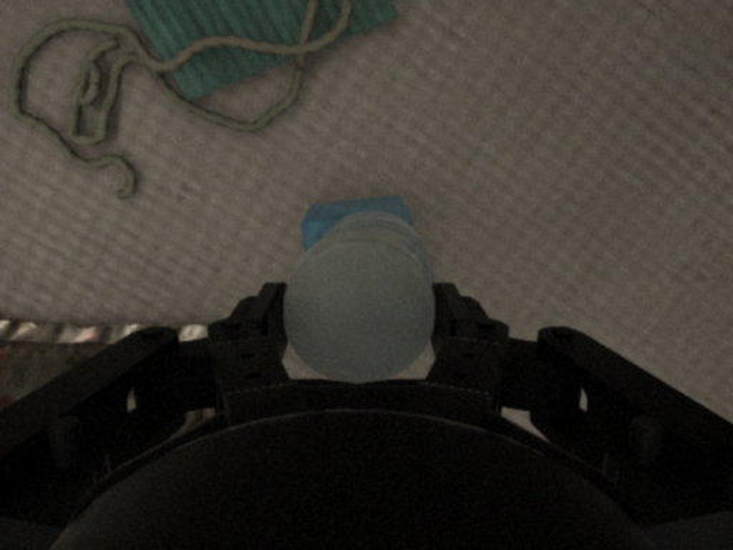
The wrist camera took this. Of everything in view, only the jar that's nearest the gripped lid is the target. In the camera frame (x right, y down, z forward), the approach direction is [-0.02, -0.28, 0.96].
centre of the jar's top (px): (374, 292)
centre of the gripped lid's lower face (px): (359, 297)
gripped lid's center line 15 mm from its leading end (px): (359, 311)
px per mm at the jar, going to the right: 2.6
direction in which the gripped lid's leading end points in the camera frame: [-0.02, -0.28, 0.96]
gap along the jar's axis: 12 mm
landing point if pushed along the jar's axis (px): (358, 286)

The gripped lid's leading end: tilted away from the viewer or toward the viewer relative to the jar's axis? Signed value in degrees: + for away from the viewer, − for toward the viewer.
0

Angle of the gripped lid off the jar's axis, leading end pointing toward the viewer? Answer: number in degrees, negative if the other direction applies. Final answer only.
0

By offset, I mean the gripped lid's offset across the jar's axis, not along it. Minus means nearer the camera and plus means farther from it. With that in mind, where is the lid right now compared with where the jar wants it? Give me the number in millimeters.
-3 mm

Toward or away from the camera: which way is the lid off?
Toward the camera
